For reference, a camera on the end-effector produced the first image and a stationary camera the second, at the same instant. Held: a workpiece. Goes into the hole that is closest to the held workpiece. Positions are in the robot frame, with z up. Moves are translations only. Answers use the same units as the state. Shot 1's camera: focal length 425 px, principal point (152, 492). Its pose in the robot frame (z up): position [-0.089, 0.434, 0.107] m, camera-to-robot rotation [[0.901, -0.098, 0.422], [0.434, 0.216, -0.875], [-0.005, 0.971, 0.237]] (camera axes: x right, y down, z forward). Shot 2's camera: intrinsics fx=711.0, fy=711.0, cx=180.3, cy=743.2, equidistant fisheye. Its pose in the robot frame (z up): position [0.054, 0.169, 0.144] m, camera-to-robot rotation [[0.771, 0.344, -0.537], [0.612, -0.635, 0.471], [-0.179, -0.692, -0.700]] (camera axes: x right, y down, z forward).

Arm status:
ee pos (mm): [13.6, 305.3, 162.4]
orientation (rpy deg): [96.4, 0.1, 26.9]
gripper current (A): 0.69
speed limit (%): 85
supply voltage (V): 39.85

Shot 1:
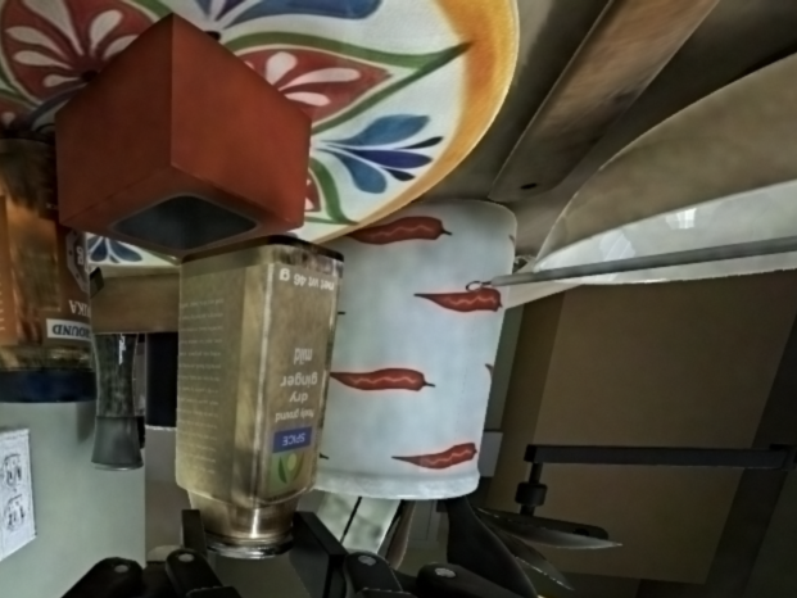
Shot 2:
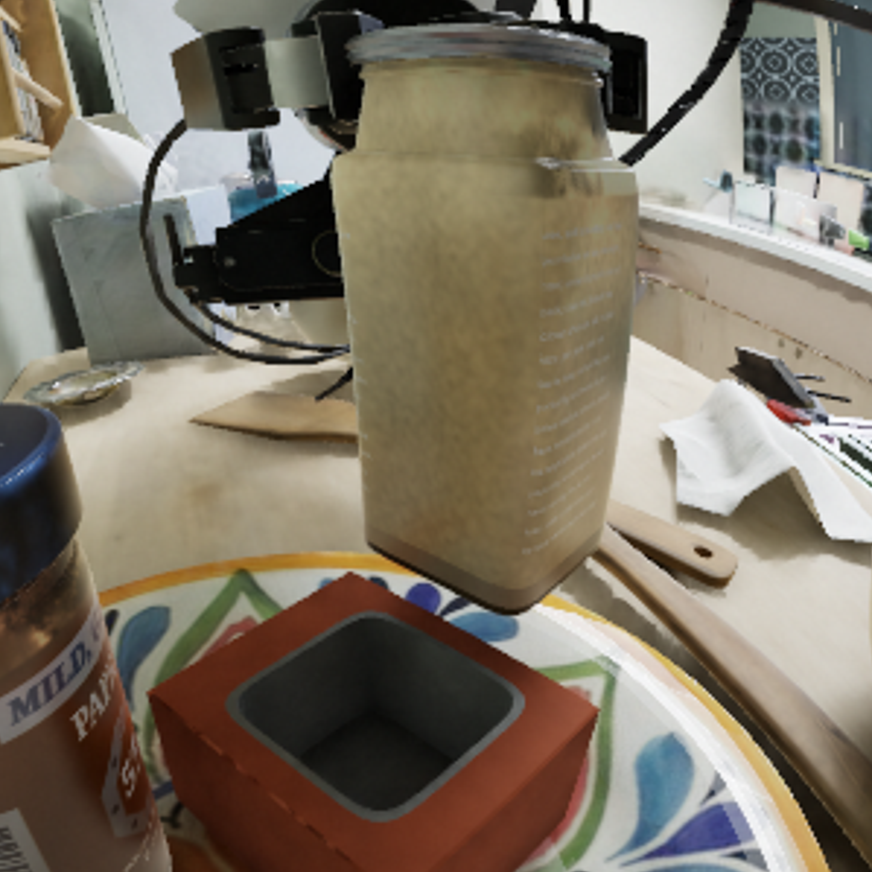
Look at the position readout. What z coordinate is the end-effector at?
162.4
